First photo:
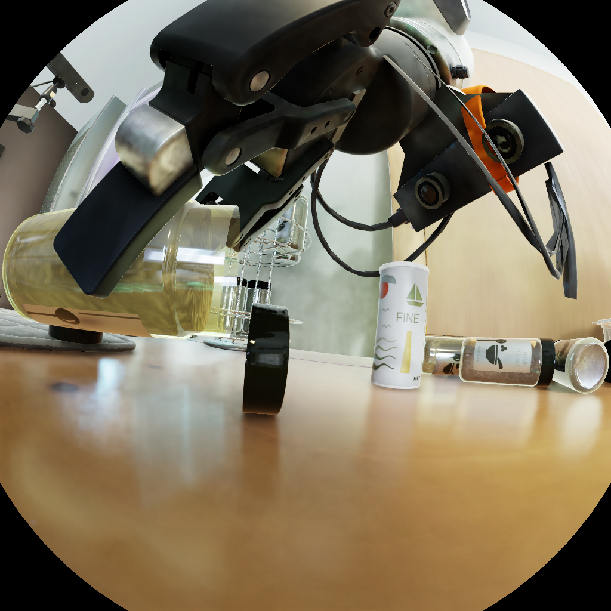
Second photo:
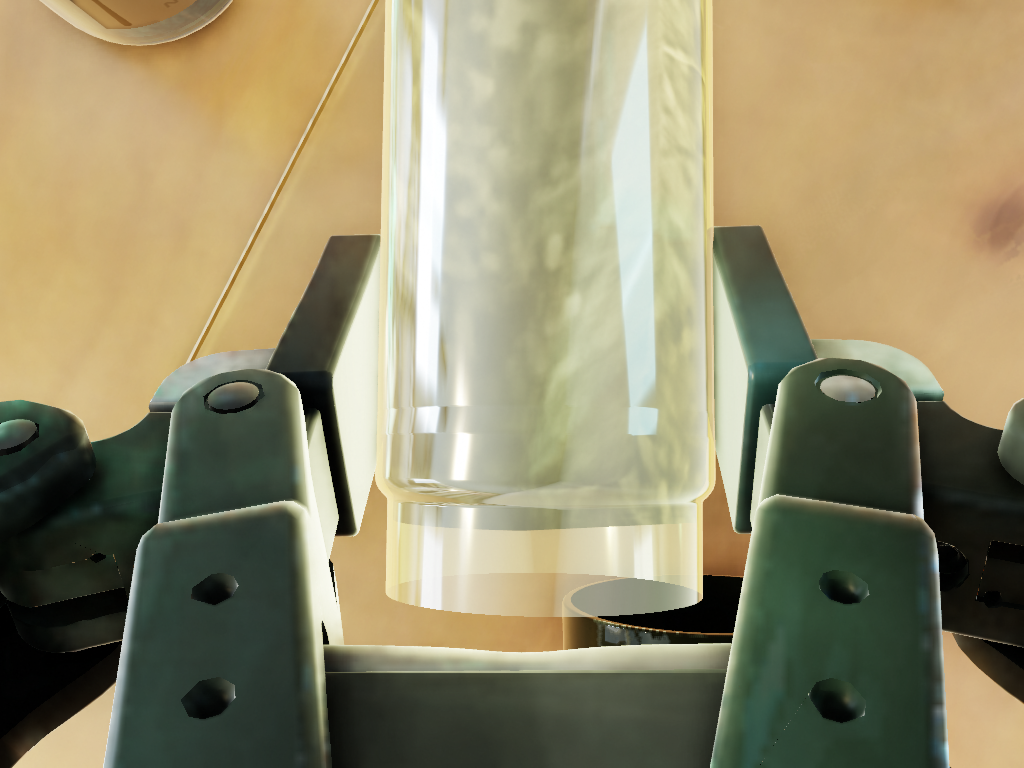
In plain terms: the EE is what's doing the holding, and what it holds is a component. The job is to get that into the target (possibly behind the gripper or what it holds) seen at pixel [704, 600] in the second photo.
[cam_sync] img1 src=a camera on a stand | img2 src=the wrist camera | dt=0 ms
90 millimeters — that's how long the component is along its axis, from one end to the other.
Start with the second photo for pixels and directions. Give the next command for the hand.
Tilt the component's rear end 4° to the near side, pivoting on its leading end. Shift the component 22.3 mm right and 29.7 mm to the far side. Then guide it straight in.

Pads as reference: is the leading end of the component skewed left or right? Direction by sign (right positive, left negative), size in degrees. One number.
-1
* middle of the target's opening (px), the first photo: (246, 357)
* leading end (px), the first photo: (232, 271)
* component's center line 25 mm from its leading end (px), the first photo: (157, 268)
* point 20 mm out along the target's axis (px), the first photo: (197, 351)
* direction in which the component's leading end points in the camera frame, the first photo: [0.98, 0.05, 0.20]
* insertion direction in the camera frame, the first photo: [0.97, 0.12, 0.21]
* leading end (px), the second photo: (543, 591)
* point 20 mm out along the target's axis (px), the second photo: (703, 470)
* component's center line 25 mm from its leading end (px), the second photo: (544, 395)
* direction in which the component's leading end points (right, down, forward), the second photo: [-0.01, 1.00, -0.07]
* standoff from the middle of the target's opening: 7.0 mm
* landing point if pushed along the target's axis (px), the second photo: (543, 646)
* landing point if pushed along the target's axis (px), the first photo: (255, 274)

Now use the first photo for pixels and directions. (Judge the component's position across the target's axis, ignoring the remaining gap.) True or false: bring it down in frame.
True

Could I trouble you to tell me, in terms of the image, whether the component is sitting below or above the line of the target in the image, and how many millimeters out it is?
Above, 28.7 mm

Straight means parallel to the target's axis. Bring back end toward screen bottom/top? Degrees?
Toward screen top, 4°

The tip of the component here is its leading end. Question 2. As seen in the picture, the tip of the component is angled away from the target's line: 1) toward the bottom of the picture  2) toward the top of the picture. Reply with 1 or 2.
2
